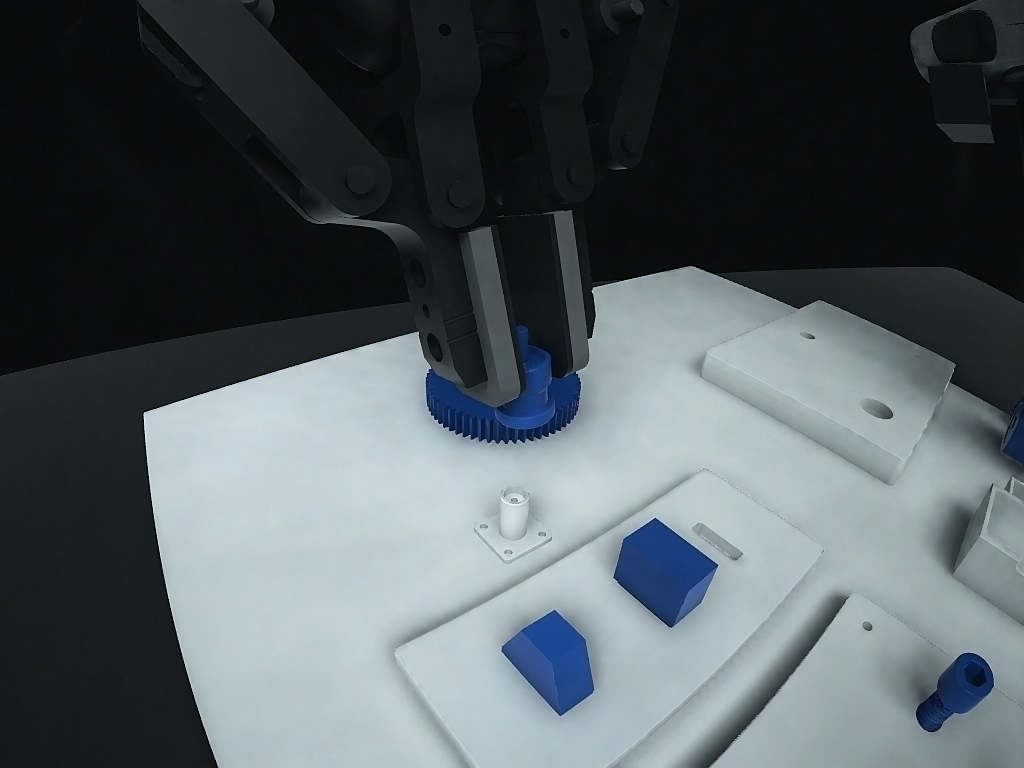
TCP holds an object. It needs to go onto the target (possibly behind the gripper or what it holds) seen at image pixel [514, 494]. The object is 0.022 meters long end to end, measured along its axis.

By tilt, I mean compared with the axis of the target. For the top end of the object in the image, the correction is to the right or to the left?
right

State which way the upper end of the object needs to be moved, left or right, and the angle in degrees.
Right, 6 degrees

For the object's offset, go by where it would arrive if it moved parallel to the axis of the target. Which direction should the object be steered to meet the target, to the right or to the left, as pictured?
It should be steered to the left.

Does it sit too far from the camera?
No.

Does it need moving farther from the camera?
Yes.

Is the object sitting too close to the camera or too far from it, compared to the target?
Too close
